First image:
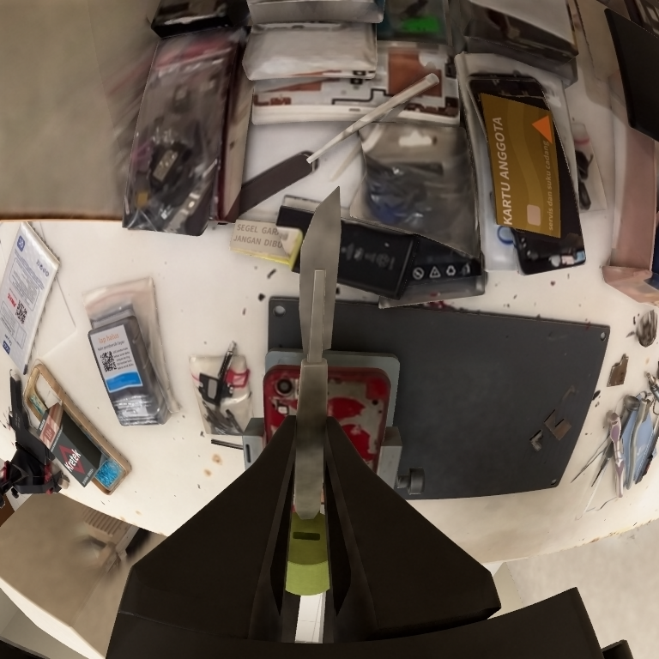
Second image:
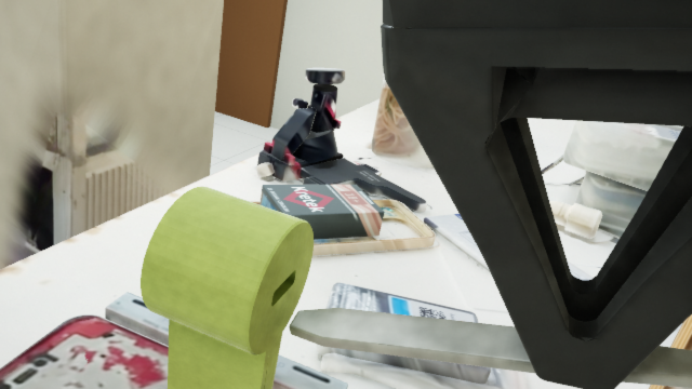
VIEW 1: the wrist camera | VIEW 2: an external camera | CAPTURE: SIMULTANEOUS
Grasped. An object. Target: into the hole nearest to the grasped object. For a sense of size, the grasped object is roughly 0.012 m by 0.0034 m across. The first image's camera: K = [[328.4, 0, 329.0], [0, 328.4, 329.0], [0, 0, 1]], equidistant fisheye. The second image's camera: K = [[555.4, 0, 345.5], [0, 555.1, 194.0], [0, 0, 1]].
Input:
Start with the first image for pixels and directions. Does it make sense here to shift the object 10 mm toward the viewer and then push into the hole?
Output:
No. Tilt the object's tail end 18° away from the viewer, pivoting on its leading end. Roll it 11° clockwise, as seen from its tail end. Then make that move, and guide it straight in.

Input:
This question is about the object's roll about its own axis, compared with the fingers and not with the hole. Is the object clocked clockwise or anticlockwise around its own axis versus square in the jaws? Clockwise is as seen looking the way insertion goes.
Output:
Anticlockwise
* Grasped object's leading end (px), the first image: (307, 516)
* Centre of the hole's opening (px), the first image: (306, 536)
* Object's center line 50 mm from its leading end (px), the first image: (309, 463)
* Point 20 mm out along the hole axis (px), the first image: (306, 508)
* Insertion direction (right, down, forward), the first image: [-0.05, 0.97, 0.25]
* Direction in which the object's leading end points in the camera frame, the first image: [-0.07, 0.84, 0.54]
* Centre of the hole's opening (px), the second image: (284, 287)
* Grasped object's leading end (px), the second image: (293, 322)
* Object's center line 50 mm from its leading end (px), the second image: (487, 344)
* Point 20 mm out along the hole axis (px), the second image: (356, 315)
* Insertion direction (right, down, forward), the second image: [-0.92, -0.30, 0.25]
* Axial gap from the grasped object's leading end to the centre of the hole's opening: 4 mm
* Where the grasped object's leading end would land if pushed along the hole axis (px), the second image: (280, 316)
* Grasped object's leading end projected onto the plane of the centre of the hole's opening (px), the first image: (307, 522)

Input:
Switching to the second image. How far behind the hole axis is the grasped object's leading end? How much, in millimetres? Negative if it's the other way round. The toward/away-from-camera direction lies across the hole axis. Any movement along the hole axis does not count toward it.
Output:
+6

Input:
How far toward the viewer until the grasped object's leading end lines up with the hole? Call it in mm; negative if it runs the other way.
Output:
+6
